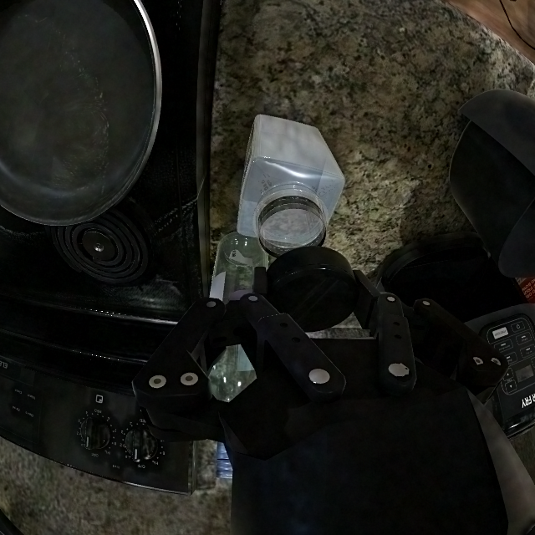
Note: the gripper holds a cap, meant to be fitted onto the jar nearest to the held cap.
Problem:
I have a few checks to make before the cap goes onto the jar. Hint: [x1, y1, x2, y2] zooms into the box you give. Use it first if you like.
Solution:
[220, 190, 380, 350]
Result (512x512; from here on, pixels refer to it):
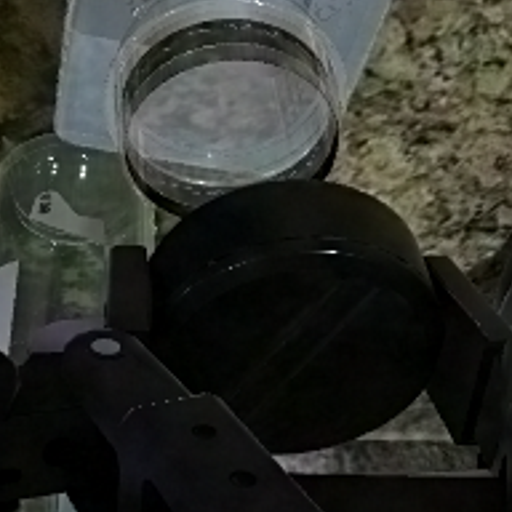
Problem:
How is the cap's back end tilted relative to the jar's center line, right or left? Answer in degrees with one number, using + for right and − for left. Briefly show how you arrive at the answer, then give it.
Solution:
Leading end at (283, 292)
10 mm back along its center line: (290, 329)
If it were straight, that would be at (289, 333)
The difference has a component of 0.9 px right
At about 5.42 px/mm, that's 0.9 / 5.42 = 0.2 mm
Its back end leans asin(0.2 / 10) = 1° that way, so its leading end points left
Answer: +1
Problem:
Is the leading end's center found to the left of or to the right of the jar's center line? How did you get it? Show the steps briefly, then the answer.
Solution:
Leading end at (283, 292), jar at (232, 149)
Gap along the axis ≈ 34.0 mm
Pushed straight on, it lands at (265, 174)
Its miss has a component of 28.7 px right
Scale that way ≈ 4.63 px/mm
Offset = 28.7 / 4.63 = 6.2 mm
Answer: Right
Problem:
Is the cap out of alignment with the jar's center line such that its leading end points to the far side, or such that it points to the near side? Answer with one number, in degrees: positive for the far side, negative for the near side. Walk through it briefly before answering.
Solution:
If it were straight, the cap would be seen about 50° from end-on
It's seen about 44° from end-on
Its back end leans 50 - 44 = 6° to the near side, so its leading end points to the far side
Answer: +6
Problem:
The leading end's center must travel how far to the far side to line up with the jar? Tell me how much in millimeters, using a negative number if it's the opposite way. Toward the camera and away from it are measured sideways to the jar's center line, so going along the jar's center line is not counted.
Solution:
-8.4
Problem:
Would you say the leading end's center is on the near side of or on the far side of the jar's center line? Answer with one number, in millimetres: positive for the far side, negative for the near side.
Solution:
+8.4
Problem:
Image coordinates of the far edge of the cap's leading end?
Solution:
(293, 382)
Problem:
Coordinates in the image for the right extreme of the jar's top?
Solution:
(346, 133)
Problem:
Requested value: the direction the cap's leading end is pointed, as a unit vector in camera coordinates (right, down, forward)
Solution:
[-0.01, -0.65, 0.76]
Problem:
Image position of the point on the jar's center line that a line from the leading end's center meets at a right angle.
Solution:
(247, 267)
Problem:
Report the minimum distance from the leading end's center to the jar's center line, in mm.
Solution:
10.4 mm
